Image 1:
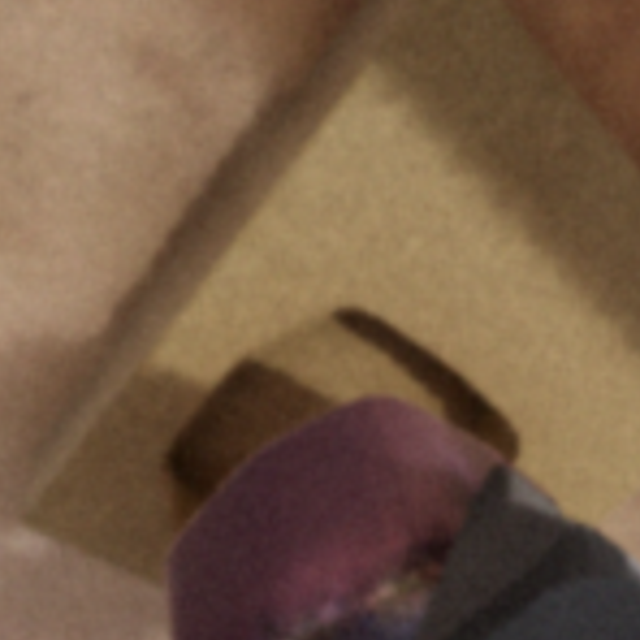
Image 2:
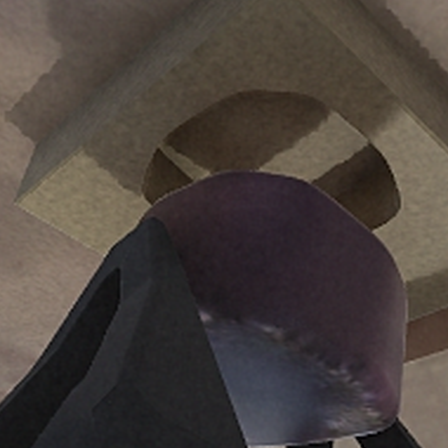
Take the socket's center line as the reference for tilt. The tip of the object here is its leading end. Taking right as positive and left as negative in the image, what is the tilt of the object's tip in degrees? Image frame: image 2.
8°
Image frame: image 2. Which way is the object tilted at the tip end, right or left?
Right
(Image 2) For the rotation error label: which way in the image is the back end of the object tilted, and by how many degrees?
Left, 8°
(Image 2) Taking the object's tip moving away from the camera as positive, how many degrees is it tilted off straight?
-2°
